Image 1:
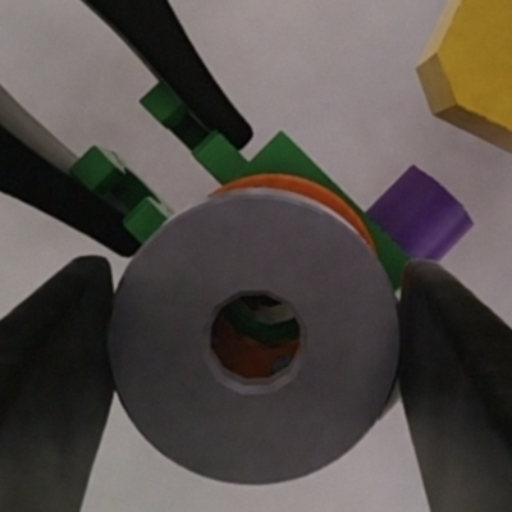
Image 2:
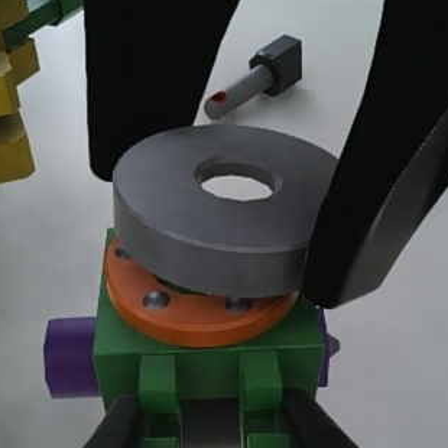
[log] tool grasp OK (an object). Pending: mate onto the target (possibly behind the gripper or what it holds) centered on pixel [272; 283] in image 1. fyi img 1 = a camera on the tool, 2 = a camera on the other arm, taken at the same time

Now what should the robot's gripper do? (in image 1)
Tilt the object's rear end 8° toward the top of the picture, pivoting on its leading end. Move the object 2.9 mm right and 6.1 mm toward the top of the picture. Then guide it straight on.
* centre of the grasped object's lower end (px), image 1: (256, 322)
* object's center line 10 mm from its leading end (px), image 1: (255, 341)
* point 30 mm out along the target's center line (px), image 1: (274, 306)
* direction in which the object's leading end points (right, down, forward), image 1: [-0.02, -0.05, 1.00]
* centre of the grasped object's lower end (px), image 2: (233, 223)
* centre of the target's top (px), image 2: (202, 251)
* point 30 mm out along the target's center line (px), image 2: (196, 117)
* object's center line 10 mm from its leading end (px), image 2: (238, 178)
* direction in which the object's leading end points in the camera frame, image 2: [-0.06, 0.79, 0.61]
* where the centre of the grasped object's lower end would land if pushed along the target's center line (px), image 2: (233, 242)
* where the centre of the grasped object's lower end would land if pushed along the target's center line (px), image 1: (256, 317)
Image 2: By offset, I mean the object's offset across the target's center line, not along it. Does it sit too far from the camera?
Yes.
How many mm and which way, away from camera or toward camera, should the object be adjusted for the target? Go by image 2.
2.5 mm toward the camera.
